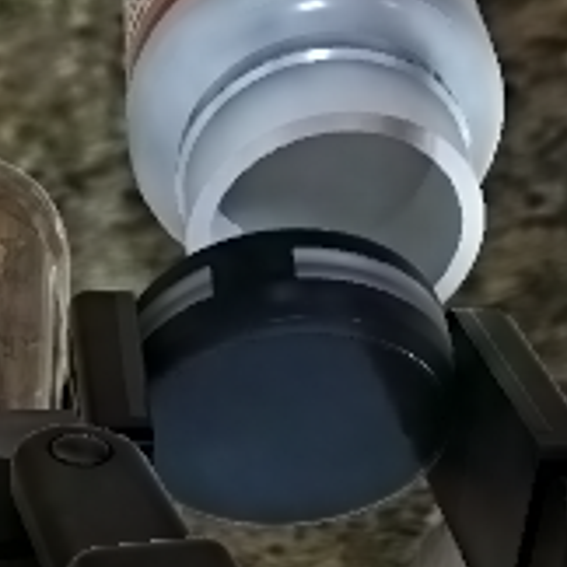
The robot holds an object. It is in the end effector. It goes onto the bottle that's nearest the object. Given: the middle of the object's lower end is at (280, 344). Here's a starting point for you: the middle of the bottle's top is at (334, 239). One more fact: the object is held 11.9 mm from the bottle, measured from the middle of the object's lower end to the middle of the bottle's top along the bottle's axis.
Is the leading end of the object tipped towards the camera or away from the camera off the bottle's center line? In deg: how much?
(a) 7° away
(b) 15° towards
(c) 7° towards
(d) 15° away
c
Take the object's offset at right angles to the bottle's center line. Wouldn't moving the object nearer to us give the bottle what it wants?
Yes
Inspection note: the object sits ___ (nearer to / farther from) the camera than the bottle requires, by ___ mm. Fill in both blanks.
Farther from, 5.1 mm
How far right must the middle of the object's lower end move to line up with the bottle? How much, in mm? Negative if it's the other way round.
+8.4
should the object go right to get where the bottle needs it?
yes
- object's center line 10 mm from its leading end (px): (287, 407)
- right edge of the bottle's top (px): (485, 212)
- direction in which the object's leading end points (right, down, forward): [0.00, -0.77, 0.64]
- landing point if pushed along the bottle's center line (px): (271, 282)
